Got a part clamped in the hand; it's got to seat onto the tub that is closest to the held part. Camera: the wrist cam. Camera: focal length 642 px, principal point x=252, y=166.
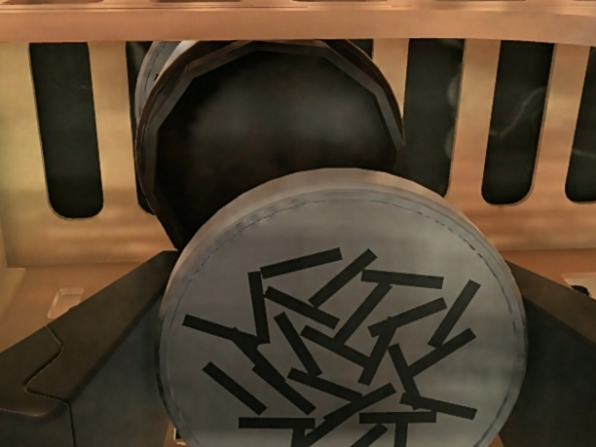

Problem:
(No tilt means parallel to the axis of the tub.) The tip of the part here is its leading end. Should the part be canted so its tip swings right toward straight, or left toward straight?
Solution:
Left
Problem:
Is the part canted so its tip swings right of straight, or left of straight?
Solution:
Right
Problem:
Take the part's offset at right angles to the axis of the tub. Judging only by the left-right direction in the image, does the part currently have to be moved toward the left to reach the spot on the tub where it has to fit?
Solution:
Yes
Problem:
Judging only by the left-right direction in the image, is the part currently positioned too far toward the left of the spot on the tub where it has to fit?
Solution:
No
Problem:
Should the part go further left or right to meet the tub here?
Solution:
left
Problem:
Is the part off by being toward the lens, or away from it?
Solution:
Away from the lens, 17.1 mm.
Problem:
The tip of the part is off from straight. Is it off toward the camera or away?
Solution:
away
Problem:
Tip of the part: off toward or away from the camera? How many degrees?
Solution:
Away, 7°
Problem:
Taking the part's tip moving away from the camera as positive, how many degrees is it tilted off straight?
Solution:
7°
